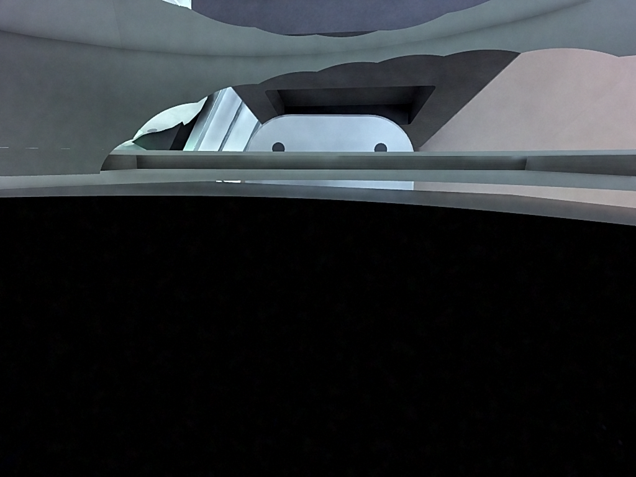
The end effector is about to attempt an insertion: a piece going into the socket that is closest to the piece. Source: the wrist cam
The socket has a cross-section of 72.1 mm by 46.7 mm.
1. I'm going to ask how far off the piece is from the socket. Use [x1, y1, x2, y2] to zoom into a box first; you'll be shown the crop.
[190, 0, 570, 380]
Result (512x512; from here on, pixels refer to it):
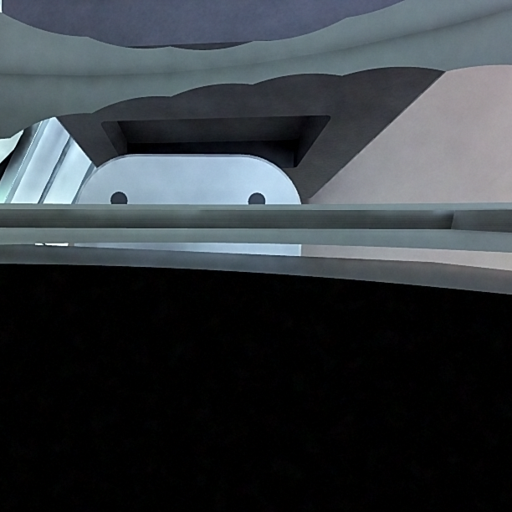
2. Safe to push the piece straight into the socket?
No. Tilt the piece's back end 4 degrees nearer to the camera, pivoting on its leading end. Roll it 3 degrees anticlockwise, as seen from its back end. Shift the piece 9 mm to the right. Then push it straight in.
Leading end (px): (187, 170)
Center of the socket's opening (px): (211, 148)
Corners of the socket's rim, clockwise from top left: (98, 121), (333, 114), (296, 167), (127, 170)
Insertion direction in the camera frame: [0.01, -1.00, -0.06]
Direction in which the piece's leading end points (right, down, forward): [0.01, -0.99, -0.13]
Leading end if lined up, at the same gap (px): (211, 169)
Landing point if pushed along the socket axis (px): (188, 148)
